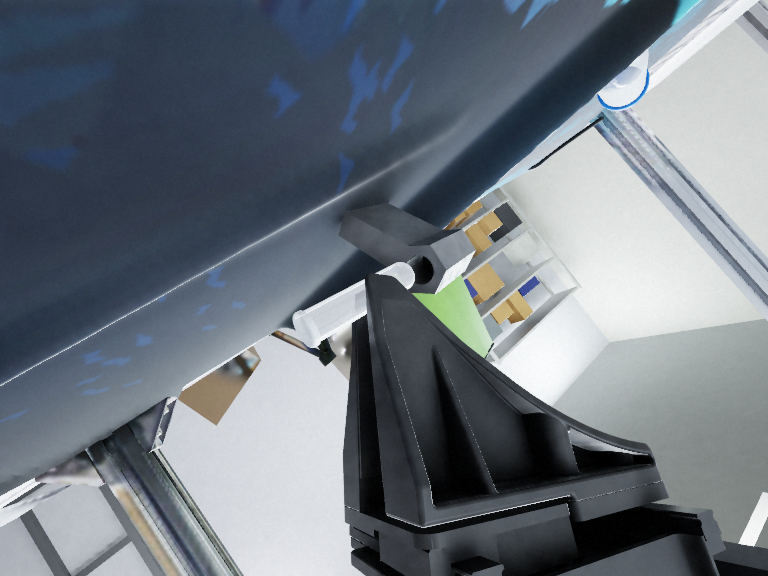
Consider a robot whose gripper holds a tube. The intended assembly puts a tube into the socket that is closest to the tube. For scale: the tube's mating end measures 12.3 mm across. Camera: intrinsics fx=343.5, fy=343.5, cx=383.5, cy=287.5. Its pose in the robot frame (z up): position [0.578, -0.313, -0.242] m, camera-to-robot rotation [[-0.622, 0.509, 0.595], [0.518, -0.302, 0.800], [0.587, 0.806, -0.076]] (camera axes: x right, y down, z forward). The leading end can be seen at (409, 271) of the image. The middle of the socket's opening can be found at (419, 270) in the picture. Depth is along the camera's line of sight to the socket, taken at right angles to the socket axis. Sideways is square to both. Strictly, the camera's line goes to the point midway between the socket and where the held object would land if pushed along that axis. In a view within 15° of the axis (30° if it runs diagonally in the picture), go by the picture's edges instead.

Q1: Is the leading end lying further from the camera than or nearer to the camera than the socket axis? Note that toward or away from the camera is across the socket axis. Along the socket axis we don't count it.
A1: further
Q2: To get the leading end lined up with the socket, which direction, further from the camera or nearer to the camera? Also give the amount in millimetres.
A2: 4.0 mm nearer
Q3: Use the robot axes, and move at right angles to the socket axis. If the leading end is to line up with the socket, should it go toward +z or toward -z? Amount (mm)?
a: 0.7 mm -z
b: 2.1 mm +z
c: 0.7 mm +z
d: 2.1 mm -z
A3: b
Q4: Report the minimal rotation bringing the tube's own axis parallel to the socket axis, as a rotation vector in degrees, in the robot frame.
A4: [-3, 0, -19]
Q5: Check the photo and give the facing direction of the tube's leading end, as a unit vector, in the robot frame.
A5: [-0.33, 0.94, 0.05]
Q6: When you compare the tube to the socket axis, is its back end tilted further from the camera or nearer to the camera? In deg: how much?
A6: 19° further
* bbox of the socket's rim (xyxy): [406, 255, 433, 284]
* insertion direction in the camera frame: [0.52, -0.30, 0.80]
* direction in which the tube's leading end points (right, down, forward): [0.72, -0.41, 0.56]
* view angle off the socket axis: 30°
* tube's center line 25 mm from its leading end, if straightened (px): (378, 289)
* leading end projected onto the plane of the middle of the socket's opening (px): (410, 270)
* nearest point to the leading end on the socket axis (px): (418, 270)
